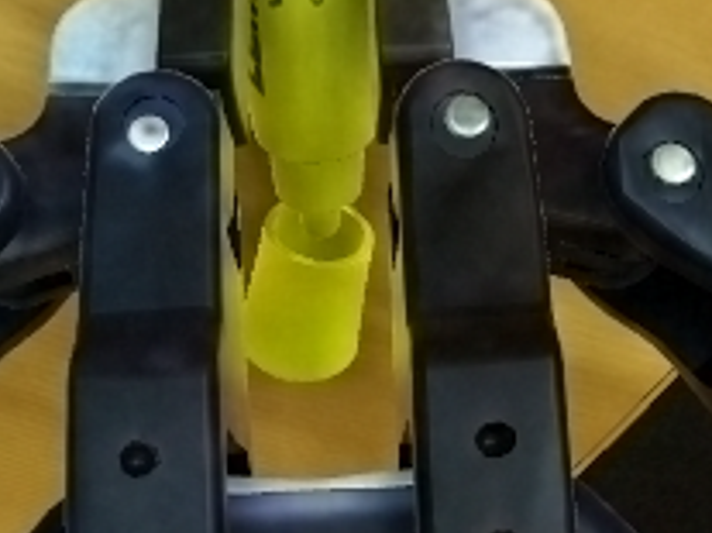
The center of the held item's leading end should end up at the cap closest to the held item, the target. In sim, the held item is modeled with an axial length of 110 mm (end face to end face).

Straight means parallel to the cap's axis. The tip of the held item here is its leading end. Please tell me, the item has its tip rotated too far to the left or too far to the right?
Too far to the right.
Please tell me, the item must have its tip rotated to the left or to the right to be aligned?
To the left.
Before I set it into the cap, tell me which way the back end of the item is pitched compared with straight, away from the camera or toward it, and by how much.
Toward the camera by 2°
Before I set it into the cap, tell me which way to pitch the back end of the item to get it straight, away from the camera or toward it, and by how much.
Away from the camera by 2°
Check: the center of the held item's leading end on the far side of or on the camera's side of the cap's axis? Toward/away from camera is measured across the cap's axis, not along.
camera's side
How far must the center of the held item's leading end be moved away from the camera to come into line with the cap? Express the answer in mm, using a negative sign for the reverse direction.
1.7
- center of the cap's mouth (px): [319, 230]
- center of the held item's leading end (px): [321, 236]
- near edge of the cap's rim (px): [313, 259]
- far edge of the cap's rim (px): [325, 203]
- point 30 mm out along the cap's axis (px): [354, 55]
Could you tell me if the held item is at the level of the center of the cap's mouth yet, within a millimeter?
yes
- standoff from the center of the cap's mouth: 0.4 mm
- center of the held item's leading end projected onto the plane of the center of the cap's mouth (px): [321, 238]
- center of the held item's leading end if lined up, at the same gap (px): [319, 228]
